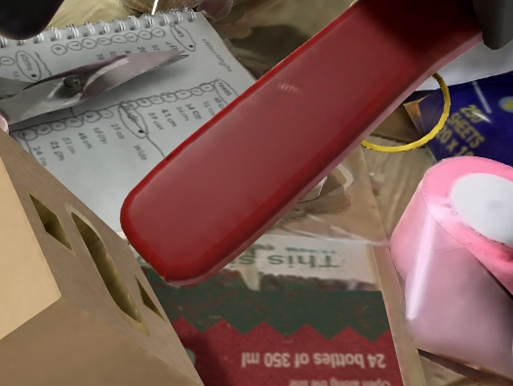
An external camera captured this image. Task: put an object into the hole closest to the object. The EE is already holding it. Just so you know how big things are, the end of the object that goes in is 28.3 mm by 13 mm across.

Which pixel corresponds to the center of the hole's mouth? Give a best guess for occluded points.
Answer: (105, 266)
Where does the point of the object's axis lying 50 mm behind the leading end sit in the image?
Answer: (302, 119)
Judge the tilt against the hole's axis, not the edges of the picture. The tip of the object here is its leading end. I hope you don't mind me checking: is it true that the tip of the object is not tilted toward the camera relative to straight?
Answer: No
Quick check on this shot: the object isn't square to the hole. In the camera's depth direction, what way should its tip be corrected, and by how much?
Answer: Away from the camera, 3°
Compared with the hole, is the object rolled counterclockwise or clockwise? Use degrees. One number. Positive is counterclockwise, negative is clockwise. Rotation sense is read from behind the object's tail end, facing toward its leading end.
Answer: 17
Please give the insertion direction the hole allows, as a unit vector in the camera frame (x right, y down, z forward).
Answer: [-0.82, 0.57, 0.04]
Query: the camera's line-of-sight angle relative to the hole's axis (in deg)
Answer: 78°
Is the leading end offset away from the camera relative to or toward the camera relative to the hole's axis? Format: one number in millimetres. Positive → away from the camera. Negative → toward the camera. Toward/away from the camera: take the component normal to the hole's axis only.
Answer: -1.0
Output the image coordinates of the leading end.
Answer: (143, 258)
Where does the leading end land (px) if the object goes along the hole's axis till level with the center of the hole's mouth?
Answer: (113, 279)
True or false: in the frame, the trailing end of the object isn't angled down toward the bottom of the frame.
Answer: True
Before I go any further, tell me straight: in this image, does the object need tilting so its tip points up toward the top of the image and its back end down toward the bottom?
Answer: Yes
